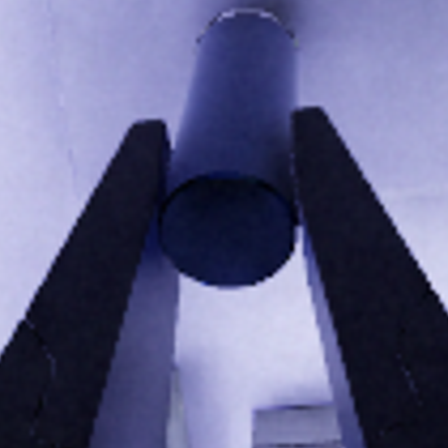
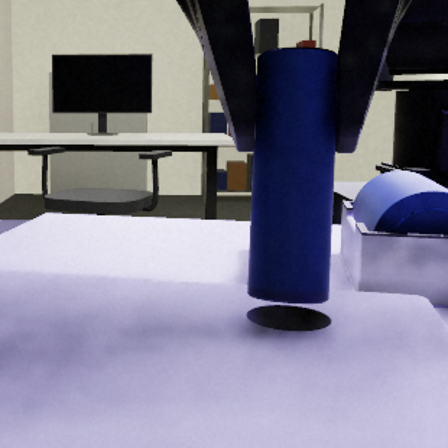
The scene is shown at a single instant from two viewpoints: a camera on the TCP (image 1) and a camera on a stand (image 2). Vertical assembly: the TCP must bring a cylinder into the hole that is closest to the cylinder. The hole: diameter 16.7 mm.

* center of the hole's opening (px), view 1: [247, 61]
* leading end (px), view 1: [247, 59]
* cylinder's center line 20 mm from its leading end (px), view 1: [240, 118]
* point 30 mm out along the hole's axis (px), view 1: [236, 122]
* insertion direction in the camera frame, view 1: [0.06, -0.21, 0.98]
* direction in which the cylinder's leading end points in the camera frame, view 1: [0.06, -0.35, 0.94]
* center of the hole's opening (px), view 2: [288, 316]
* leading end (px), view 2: [287, 298]
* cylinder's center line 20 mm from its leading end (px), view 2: [291, 199]
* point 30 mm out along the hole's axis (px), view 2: [293, 172]
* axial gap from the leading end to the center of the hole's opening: 4.4 mm
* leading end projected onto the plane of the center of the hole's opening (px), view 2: [286, 319]
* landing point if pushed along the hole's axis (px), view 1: [248, 52]

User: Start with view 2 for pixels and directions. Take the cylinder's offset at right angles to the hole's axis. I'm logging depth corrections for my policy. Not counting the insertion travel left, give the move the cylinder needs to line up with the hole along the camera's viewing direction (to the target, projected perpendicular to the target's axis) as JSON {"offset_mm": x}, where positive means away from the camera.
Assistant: {"offset_mm": 1.5}

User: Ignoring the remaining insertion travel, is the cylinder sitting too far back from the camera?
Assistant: No.

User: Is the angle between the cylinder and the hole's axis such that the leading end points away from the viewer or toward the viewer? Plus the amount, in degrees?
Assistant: toward, 8 degrees

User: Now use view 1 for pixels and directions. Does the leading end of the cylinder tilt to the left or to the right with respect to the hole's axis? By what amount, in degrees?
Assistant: left, 2 degrees

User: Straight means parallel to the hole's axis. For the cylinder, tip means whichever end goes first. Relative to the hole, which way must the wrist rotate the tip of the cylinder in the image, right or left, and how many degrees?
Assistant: Right, 2 degrees
